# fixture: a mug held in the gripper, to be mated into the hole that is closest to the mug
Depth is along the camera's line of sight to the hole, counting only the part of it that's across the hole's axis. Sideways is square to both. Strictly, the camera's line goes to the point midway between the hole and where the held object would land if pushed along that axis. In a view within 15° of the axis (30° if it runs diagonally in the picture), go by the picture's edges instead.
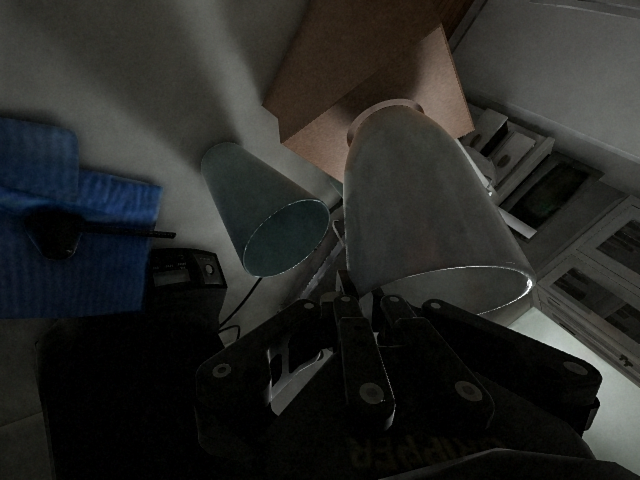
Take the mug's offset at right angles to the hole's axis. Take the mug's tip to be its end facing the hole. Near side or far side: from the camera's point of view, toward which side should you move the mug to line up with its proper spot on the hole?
Far side
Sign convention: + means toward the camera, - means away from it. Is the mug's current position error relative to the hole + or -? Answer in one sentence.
The error is +.
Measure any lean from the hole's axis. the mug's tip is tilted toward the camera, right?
no
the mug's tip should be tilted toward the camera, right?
yes
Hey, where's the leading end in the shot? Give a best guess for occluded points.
(388, 139)
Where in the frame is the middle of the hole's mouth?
(384, 131)
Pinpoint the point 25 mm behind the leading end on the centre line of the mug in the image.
(394, 158)
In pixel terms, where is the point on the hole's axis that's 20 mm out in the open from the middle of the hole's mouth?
(389, 149)
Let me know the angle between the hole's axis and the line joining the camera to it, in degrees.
51
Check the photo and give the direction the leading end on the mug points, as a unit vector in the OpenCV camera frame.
[-0.04, -0.84, 0.53]
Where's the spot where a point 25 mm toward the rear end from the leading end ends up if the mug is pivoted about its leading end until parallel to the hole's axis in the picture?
(395, 162)
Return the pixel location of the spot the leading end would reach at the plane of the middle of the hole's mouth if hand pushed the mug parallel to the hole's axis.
(384, 123)
